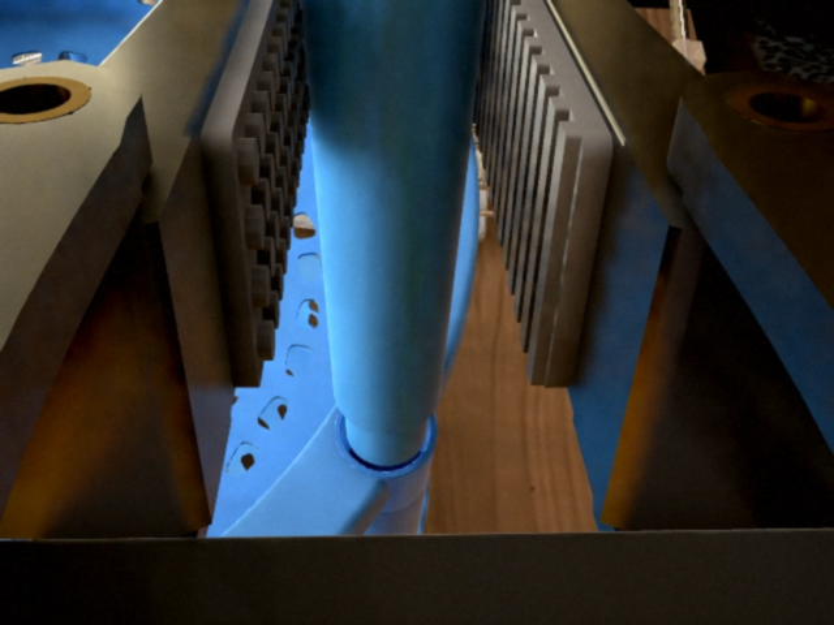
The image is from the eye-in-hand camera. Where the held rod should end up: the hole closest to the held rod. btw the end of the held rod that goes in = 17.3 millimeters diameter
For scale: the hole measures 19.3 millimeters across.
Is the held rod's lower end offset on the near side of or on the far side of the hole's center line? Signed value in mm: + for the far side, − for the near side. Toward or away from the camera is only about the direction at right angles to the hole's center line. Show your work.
Bottom at (386,430), hole at (385,428)
Gap along the axis ≈ 3.1 mm
Pushed straight in, it lands at (386,435)
Its miss has a component of 7.7 px to the near side
Scale that way ≈ 4.33 px/mm
Offset = 7.7 / 4.33 = 1.8 mm
Answer: -1.8
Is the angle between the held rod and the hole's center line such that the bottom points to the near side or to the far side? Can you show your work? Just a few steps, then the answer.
If it were straight, the held rod would be seen about 20° from end-on
It's seen about 28° from end-on
Its rear end leans 28 - 20 = 8° to the far side, so its bottom points to the near side
Answer: Near side
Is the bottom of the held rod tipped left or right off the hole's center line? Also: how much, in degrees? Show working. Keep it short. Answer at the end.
Bottom at (386,430)
50 mm back along its center line: (388,291)
If it were straight, that would be at (390,324)
The difference has a component of 2.7 px left
At about 6.03 px/mm, that's 2.7 / 6.03 = 0.4 mm
Its rear end leans asin(0.4 / 50) = 0° that way
Answer: 0°
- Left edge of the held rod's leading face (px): (346,429)
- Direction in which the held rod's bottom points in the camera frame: [-0.04, 0.58, 0.81]
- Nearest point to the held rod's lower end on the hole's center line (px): (386,422)
